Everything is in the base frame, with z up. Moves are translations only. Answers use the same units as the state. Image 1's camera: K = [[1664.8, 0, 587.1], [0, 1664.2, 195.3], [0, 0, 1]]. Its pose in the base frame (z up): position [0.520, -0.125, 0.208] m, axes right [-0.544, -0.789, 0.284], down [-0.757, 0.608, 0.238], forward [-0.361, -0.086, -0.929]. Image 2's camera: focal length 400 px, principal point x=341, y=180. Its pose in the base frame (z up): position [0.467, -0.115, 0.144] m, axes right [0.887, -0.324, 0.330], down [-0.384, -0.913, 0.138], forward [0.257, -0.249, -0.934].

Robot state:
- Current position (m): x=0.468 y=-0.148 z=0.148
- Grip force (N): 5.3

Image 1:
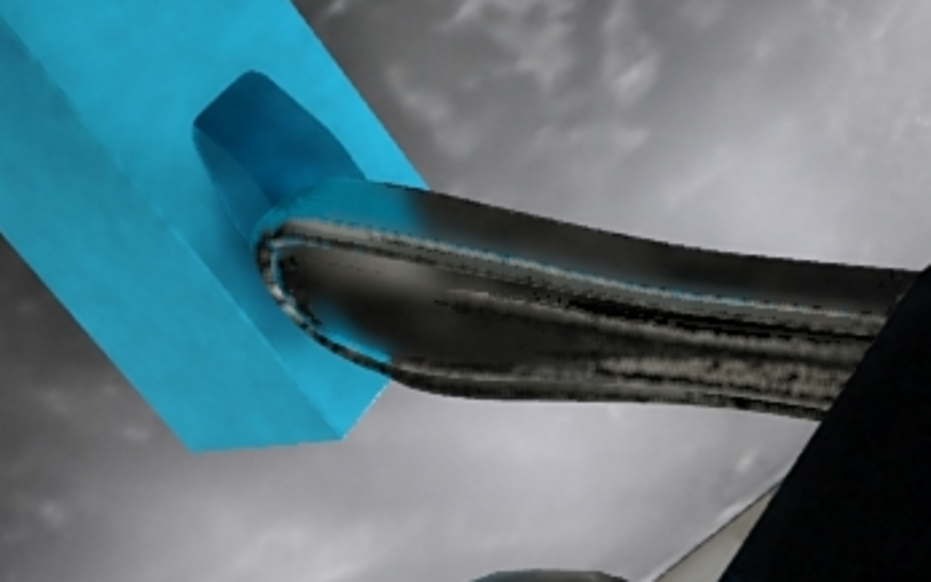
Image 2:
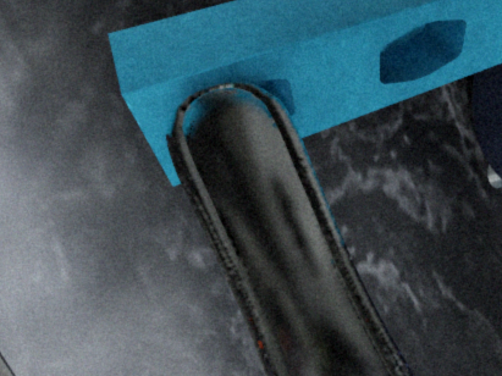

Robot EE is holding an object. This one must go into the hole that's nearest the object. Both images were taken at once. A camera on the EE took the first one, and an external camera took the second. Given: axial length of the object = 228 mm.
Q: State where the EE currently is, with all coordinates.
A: x=0.468 y=-0.148 z=0.148

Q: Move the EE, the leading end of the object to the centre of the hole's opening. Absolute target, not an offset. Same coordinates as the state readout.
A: x=0.472 y=-0.153 z=0.142
